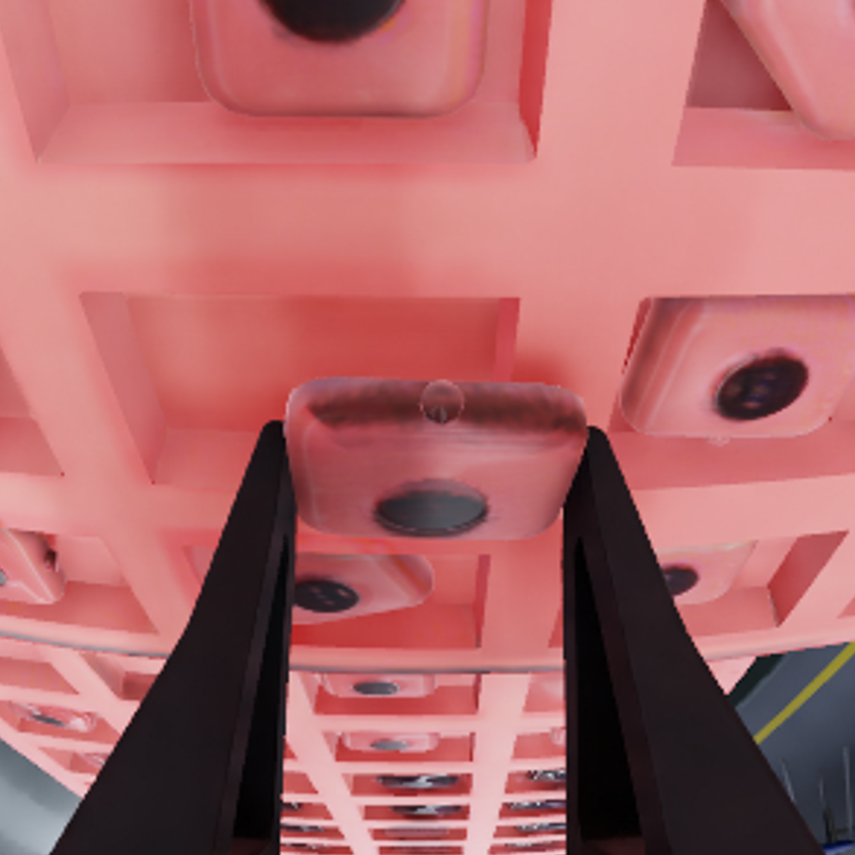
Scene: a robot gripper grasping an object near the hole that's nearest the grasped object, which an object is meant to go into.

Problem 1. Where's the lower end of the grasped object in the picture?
(431, 443)
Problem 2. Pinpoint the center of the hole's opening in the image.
(308, 406)
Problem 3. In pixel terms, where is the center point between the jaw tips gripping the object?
(433, 438)
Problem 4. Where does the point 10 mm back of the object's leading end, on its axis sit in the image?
(432, 502)
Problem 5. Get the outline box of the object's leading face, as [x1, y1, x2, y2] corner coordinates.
[284, 368, 593, 499]
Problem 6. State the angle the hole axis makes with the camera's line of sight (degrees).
52
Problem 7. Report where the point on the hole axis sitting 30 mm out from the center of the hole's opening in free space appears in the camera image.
(292, 581)
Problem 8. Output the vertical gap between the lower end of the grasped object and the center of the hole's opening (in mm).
6.7
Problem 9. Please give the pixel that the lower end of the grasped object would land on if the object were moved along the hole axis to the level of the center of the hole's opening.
(431, 407)
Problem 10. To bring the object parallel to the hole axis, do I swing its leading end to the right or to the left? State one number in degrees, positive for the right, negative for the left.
0
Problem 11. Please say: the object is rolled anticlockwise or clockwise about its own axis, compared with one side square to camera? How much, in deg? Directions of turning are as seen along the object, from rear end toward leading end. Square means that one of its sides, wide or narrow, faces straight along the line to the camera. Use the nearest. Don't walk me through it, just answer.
4° clockwise
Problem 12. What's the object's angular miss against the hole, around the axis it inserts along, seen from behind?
3 degrees clockwise
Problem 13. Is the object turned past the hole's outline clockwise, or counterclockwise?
clockwise
